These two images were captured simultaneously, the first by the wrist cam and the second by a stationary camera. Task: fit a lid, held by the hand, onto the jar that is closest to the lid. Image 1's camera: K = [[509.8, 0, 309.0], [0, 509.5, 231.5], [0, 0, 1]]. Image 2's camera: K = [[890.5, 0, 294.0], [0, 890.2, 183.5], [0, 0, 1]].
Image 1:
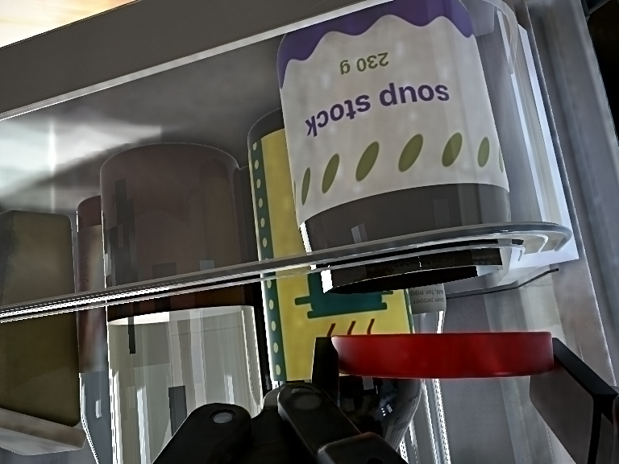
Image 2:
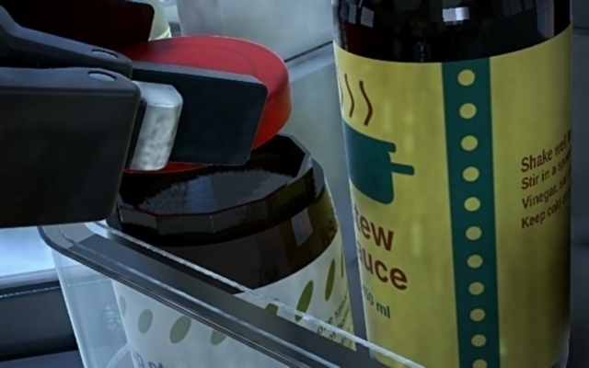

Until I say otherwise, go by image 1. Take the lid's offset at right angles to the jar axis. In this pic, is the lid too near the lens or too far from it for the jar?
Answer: Too near

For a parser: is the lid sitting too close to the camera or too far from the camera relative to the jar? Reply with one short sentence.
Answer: It is too close to the camera.
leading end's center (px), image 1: (435, 333)
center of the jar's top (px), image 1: (412, 282)
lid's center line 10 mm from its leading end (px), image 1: (438, 367)
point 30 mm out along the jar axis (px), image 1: (427, 378)
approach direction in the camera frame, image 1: [-0.11, -0.97, 0.21]
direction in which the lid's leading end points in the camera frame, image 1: [-0.02, -0.98, 0.20]
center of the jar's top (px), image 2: (210, 167)
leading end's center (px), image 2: (177, 114)
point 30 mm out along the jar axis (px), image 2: (191, 67)
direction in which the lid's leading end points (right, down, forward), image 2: [0.07, 0.85, 0.52]
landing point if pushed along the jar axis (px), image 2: (187, 169)
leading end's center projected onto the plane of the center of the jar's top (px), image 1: (427, 278)

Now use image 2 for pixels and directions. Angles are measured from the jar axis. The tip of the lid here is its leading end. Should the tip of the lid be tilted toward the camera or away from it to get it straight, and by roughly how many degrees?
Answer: Toward the camera, 5°

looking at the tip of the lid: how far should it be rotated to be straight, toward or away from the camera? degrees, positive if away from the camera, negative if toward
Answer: -5°
